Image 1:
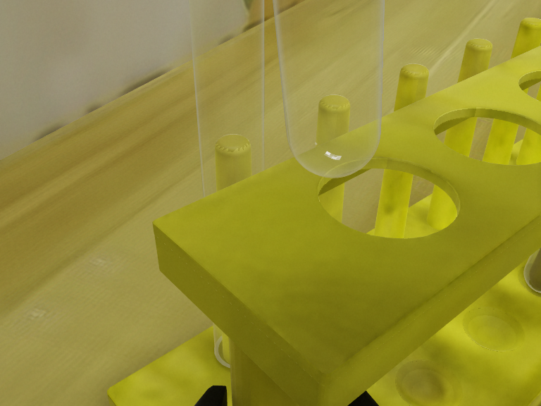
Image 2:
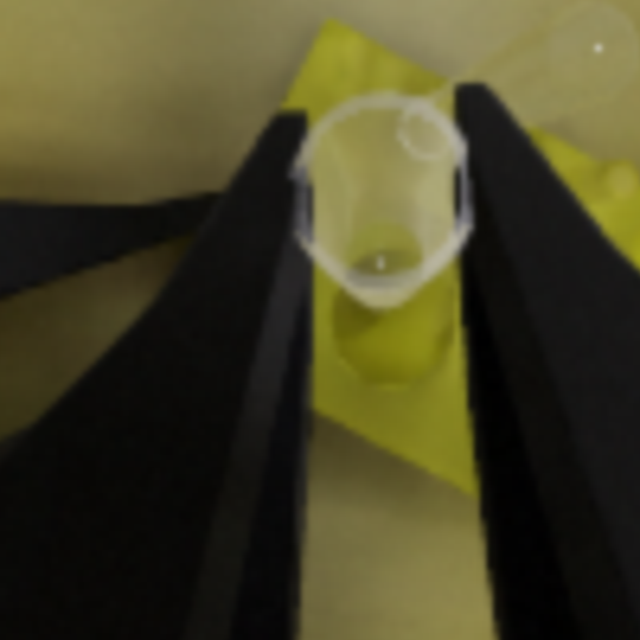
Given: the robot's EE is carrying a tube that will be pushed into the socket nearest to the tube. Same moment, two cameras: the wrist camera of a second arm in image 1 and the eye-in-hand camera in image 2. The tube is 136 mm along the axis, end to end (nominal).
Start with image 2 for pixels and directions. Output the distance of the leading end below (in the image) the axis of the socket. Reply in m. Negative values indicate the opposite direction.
-0.009

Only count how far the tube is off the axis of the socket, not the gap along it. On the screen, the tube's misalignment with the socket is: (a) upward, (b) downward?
(a) upward

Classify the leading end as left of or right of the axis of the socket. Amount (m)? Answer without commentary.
left, 0.003 m

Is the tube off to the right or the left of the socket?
It's off to the left.

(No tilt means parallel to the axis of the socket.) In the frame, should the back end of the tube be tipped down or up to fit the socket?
down

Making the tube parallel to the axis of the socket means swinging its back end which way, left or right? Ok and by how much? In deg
right, 8 deg

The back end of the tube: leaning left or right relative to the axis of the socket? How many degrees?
left, 8 deg

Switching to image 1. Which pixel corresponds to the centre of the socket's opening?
x=387, y=194

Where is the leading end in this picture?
x=334, y=168

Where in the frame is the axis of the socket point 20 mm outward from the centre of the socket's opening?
x=403, y=80

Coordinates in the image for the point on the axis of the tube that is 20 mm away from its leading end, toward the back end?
x=330, y=54

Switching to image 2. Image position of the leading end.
x=383, y=265

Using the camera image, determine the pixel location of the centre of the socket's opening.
x=394, y=316

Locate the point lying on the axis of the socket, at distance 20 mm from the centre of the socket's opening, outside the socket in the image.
x=411, y=322

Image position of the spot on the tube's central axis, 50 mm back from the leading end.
x=383, y=249

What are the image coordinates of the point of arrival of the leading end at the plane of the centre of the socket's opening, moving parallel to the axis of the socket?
x=380, y=264

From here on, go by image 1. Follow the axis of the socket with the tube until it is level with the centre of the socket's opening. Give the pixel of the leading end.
x=333, y=191
